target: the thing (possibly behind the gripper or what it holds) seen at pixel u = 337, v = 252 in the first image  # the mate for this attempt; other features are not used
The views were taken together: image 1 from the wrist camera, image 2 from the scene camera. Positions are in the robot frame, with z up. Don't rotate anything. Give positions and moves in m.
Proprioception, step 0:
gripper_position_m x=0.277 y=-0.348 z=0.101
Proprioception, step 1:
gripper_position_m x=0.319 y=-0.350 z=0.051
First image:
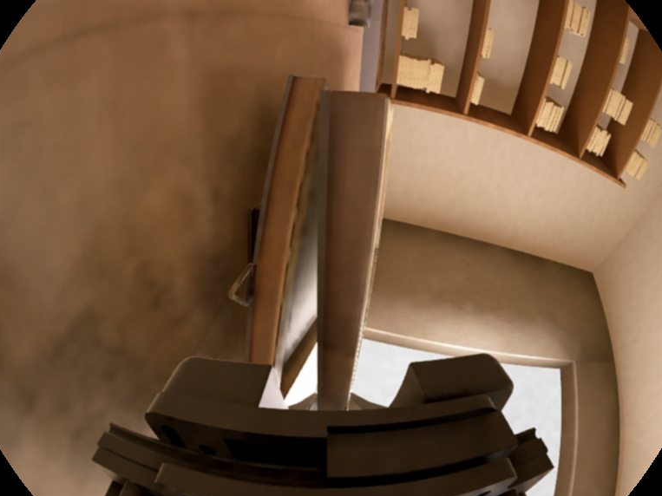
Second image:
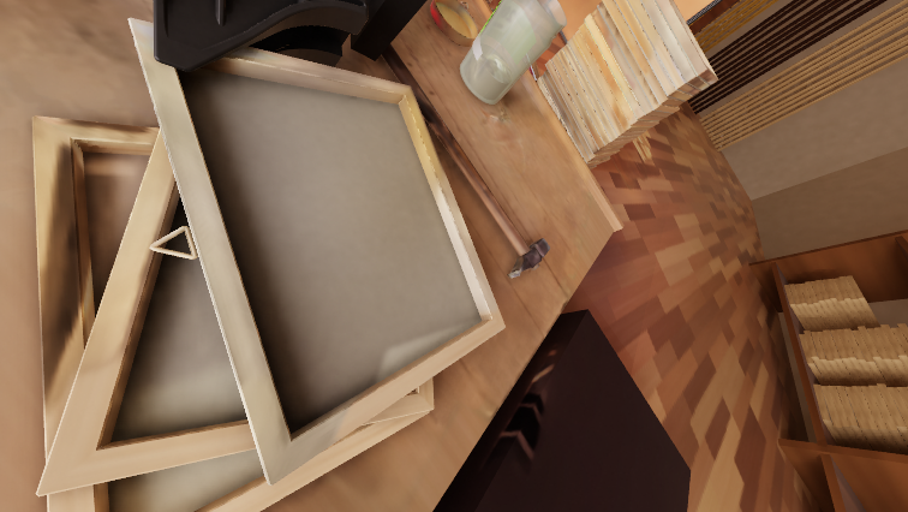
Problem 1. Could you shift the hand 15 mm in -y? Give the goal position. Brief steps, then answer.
Now at x=0.319 y=-0.350 z=0.051
Move by x=0.000 y=-0.015 z=0.000
x: 0.319 + 0.000 = 0.319
y: -0.350 - 0.015 = -0.365
z: 0.051 + 0.000 = 0.051
Answer: x=0.319 y=-0.365 z=0.051

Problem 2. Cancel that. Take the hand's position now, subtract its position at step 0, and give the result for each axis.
x=0.042 y=-0.002 z=-0.050
